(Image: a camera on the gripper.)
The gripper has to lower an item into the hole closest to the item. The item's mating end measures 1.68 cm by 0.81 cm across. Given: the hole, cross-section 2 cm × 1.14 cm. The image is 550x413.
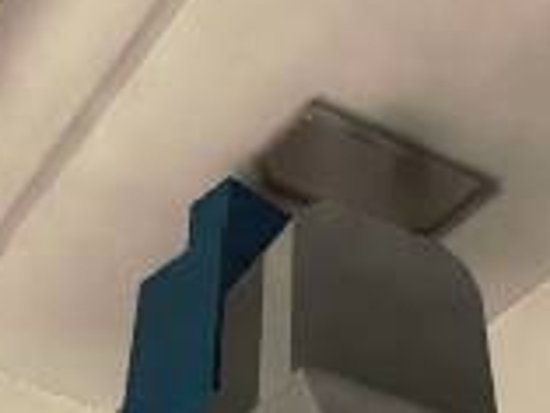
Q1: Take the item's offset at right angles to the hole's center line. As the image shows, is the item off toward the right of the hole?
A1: No
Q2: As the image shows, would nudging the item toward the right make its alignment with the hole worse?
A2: No
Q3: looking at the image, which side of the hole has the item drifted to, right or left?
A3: left
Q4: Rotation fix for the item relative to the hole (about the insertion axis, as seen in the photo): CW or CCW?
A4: CCW
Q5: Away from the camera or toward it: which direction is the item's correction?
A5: Toward the camera.
